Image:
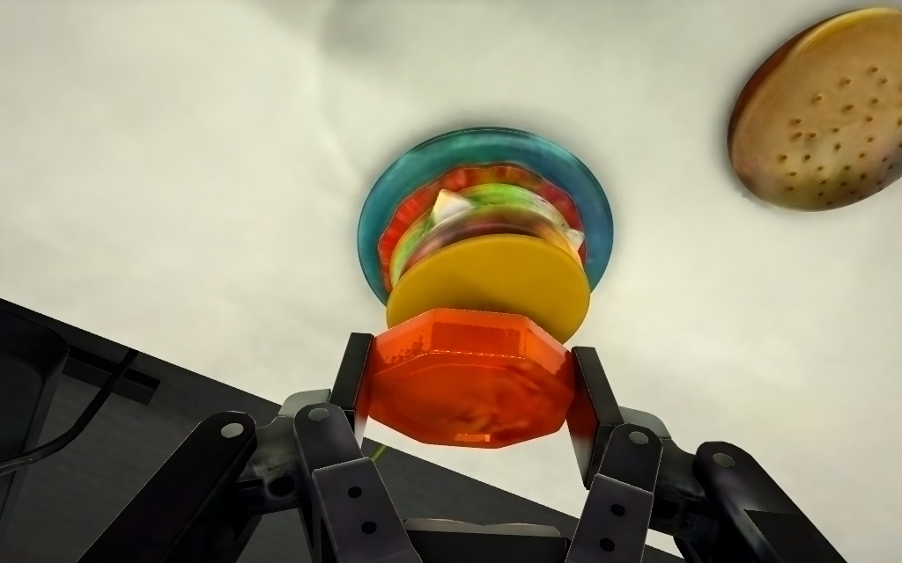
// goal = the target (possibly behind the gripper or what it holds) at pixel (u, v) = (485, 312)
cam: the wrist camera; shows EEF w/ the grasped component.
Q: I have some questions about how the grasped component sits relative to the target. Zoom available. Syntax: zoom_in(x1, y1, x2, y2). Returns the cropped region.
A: zoom_in(280, 100, 650, 470)
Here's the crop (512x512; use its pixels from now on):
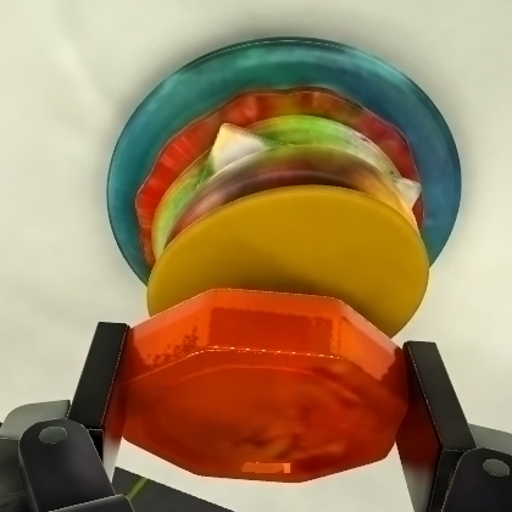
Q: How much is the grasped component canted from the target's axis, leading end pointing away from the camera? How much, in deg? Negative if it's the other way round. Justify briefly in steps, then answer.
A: Leading end at (261, 366)
10 mm back along its center line: (260, 405)
If it were straight, that would be at (262, 399)
The difference has a component of 7.6 px farther from the camera
At about 3.08 px/mm, that's 7.6 / 3.08 = 2.5 mm
Its tail end leans asin(2.5 / 10) = 14° that way, so its leading end points closer to the camera
=> -14
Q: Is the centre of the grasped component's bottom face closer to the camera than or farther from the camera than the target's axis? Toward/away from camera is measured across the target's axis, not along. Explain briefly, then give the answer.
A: Leading end at (261, 366), target at (284, 293)
Gap along the axis ≈ 21.0 mm
Pushed straight on, it lands at (261, 306)
Its miss has a component of 12.0 px farther from the camera
Scale that way ≈ 3.04 px/mm
Offset = 12.0 / 3.04 = 3.9 mm
=> Farther
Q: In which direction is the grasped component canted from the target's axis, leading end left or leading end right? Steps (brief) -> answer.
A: Leading end at (261, 366)
10 mm back along its center line: (260, 405)
If it were straight, that would be at (262, 399)
The difference has a component of 2.0 px left
At about 4.51 px/mm, that's 2.0 / 4.51 = 0.4 mm
Its tail end leans asin(0.4 / 10) = 2° that way, so its leading end points right
=> Right
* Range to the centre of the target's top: 19.8 cm
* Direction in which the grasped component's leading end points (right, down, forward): [0.05, -0.78, 0.62]
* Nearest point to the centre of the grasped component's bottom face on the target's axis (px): (287, 353)
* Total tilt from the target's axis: 15 deg
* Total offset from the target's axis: 7.1 mm
